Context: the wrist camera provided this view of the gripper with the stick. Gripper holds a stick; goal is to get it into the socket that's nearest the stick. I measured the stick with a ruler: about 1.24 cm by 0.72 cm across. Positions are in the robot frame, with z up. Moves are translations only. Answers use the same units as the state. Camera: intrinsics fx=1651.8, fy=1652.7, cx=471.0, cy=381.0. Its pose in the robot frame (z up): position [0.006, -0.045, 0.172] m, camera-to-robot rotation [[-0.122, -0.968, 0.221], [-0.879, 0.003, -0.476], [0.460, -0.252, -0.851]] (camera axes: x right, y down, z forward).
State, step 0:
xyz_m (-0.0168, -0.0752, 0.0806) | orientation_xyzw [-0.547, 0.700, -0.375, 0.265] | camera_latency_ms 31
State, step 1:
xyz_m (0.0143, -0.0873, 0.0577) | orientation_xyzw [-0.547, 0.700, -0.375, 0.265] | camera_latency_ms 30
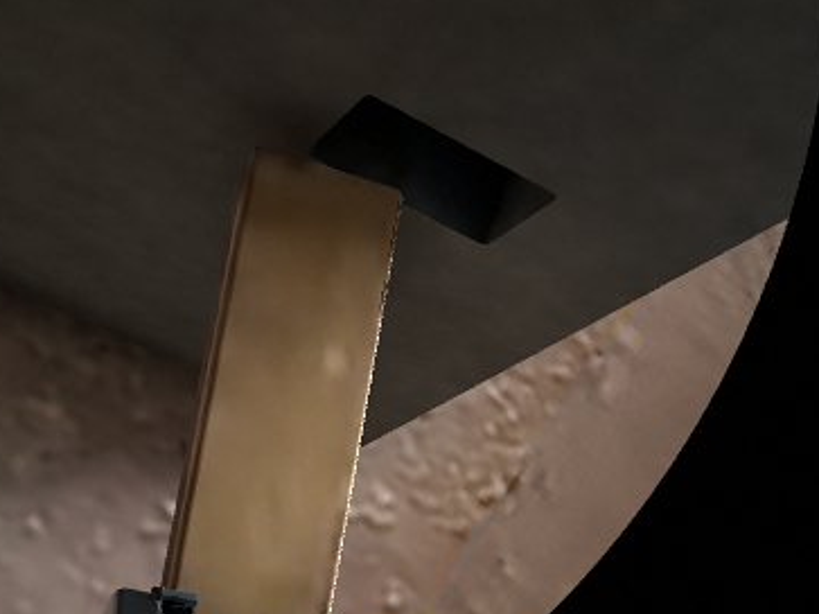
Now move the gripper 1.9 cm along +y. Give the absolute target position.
(0.0143, -0.0683, 0.0577)

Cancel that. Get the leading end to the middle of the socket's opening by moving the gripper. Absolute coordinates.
(0.0136, -0.0952, 0.0617)

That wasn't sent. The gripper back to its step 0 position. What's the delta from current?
(-0.0311, 0.0121, 0.0229)
